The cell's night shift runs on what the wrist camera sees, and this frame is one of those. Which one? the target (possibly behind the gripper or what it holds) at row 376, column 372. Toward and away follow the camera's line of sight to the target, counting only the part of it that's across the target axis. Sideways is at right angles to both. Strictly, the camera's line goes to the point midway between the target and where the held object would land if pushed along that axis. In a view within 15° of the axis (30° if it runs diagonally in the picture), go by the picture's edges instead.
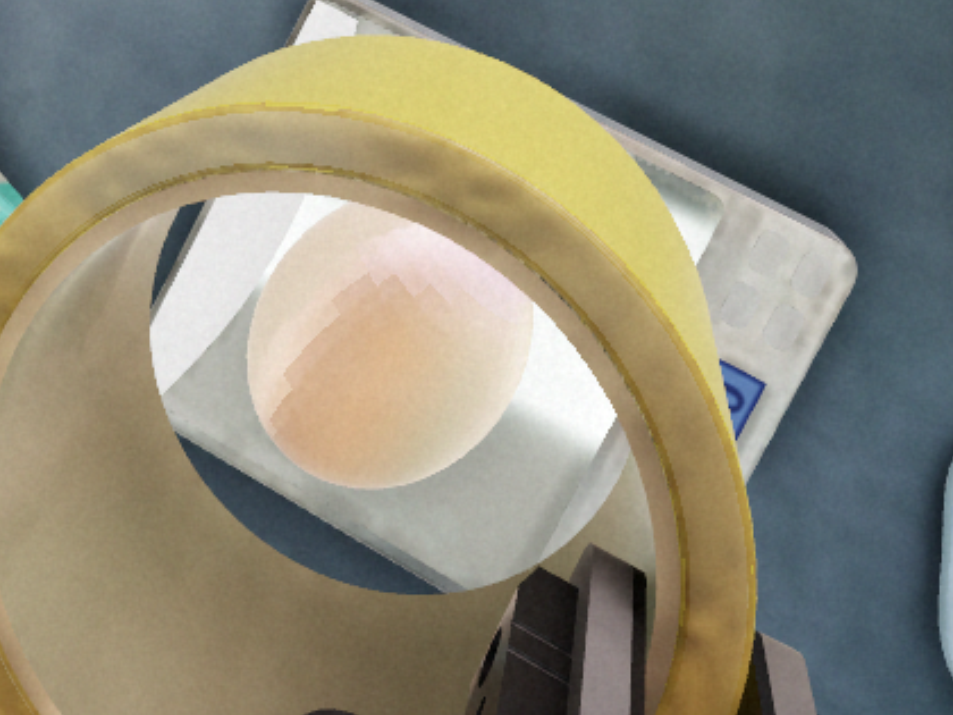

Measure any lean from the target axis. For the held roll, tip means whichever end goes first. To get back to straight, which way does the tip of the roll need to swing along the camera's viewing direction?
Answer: Away from the camera
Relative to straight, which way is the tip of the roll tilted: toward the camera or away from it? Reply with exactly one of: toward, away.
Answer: toward
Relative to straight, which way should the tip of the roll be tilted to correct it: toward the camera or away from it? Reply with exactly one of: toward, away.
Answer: away
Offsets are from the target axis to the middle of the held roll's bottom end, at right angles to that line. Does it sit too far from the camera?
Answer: No.
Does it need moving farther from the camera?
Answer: Yes.
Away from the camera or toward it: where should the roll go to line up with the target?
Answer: Away from it
